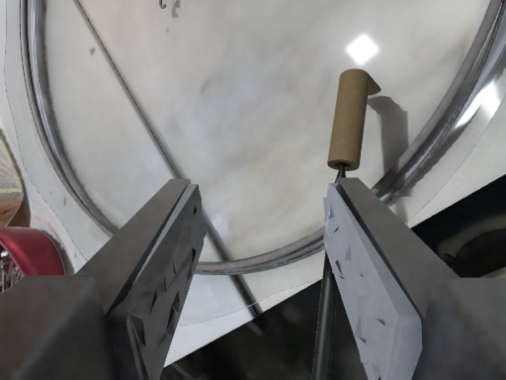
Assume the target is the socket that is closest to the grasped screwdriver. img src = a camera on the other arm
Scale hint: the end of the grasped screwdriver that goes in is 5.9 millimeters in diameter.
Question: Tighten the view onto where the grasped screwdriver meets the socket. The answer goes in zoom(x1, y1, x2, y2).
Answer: zoom(280, 110, 380, 210)
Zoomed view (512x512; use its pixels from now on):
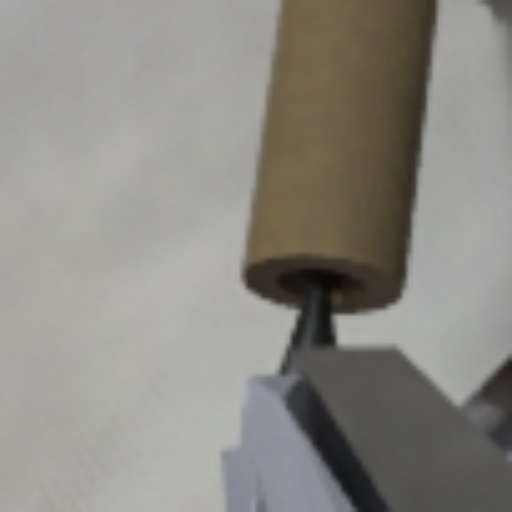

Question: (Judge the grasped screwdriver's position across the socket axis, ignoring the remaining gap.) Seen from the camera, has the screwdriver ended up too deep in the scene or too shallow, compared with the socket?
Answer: Too shallow
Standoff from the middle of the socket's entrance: 0.10 cm
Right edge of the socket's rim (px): (367, 290)
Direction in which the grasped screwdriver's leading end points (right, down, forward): [0.13, -0.98, 0.12]
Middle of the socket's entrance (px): (321, 285)
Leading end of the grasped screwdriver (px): (318, 289)
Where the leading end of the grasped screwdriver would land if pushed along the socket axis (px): (320, 276)

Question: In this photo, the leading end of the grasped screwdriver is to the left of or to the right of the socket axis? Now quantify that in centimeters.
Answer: Left, 0.02 cm

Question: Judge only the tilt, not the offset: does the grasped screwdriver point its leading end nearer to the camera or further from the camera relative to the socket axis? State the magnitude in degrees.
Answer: Nearer, 8°

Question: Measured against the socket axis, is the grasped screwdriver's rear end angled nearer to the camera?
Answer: No
